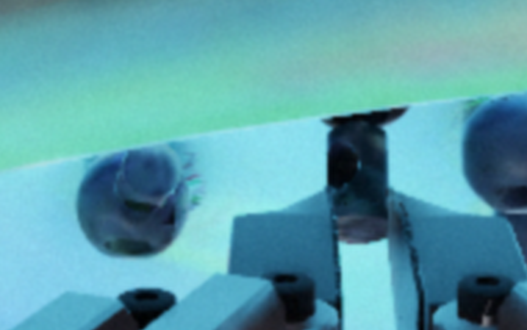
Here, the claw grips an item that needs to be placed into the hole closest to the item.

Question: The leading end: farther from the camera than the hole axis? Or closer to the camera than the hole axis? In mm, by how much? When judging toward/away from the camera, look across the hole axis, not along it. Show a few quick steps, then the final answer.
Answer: Leading end at (356, 122), hole at (358, 111)
Gap along the axis ≈ 1.6 mm
Pushed straight in, it lands at (356, 111)
Its miss has a component of 0.2 px farther from the camera
Scale that way ≈ 3.52 px/mm
Offset = 0.2 / 3.52 = 0.1 mm
Answer: 0.1 mm farther

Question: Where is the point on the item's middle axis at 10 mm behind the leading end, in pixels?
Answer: (358, 191)

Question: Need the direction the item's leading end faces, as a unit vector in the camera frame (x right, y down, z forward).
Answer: [0.00, -0.80, 0.59]

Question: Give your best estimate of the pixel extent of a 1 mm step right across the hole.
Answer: 7.4

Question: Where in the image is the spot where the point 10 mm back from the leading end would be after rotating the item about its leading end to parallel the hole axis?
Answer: (357, 191)
